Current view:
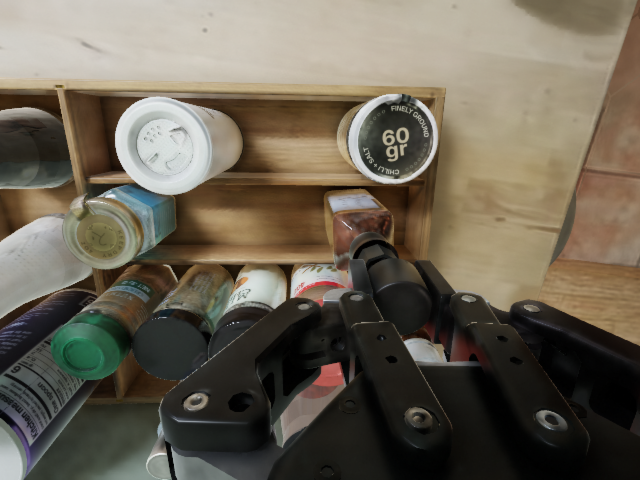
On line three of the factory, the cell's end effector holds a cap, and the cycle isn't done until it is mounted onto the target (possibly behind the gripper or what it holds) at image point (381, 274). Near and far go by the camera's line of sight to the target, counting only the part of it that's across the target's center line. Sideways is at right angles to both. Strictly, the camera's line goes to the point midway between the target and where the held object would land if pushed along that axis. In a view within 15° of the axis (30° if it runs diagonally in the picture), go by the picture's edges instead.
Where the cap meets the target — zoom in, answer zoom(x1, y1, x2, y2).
zoom(340, 210, 460, 330)
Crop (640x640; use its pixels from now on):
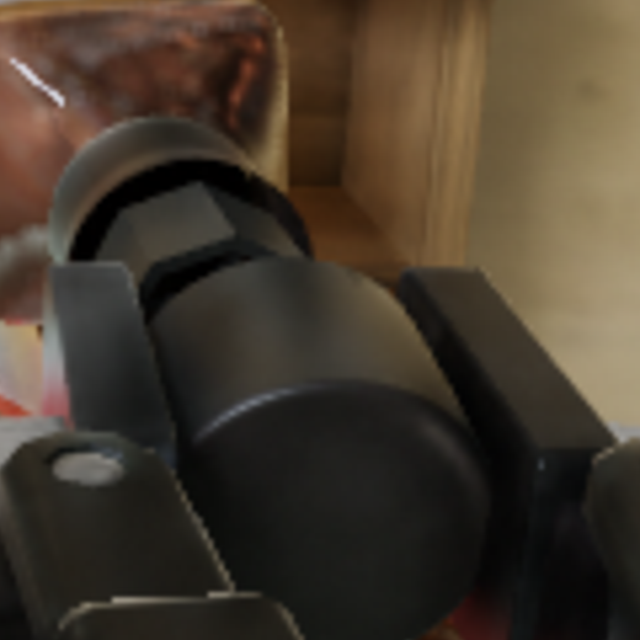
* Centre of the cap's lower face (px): (274, 391)
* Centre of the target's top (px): (222, 344)
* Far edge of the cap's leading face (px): (339, 500)
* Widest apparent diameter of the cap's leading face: 309 px
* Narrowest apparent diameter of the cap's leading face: 256 px
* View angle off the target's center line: 26°
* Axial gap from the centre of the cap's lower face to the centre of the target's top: 16 mm
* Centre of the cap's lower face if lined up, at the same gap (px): (262, 415)
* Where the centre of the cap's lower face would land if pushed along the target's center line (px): (232, 322)

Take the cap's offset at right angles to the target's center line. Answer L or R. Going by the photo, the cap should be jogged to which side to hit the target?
L

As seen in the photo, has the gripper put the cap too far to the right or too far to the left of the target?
It has put it too far to the right.

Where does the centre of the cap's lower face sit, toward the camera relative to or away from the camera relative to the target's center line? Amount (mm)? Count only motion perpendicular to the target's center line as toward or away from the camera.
Toward, 2 mm

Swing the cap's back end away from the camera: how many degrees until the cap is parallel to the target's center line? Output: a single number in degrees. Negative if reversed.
-5

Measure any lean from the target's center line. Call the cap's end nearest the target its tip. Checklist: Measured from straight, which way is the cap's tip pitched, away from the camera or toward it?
The tip is pitched 5° toward the camera.
